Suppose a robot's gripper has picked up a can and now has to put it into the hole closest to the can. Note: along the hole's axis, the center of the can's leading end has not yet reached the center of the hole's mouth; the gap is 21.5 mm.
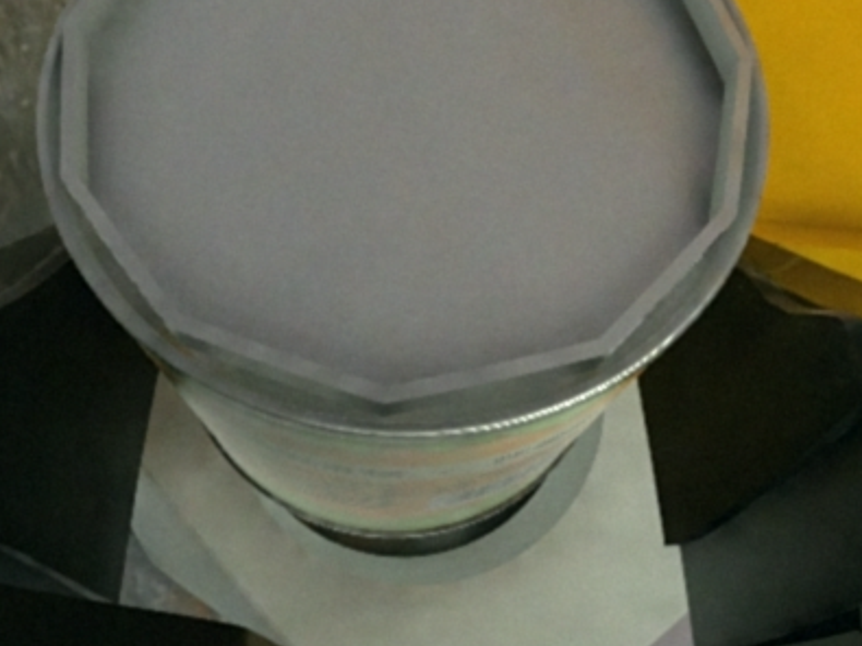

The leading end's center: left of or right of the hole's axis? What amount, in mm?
left, 9.4 mm

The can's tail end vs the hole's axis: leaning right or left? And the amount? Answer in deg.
left, 6°

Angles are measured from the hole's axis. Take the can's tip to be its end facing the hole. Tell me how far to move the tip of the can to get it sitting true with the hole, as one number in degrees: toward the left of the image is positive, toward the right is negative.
6°

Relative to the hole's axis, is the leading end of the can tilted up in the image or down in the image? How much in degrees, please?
down, 19°

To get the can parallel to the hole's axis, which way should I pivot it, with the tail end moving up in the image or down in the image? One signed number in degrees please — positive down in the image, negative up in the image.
19

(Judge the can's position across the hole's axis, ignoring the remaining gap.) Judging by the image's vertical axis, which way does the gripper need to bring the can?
Down

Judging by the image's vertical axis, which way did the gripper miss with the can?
Up
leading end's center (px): (393, 327)
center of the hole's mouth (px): (425, 407)
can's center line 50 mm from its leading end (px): (399, 203)
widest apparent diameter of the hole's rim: 372 px
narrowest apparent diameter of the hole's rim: 360 px
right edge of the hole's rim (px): (604, 398)
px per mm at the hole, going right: 4.8
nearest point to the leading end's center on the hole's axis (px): (445, 419)
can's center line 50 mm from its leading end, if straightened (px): (445, 331)
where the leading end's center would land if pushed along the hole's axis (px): (380, 326)
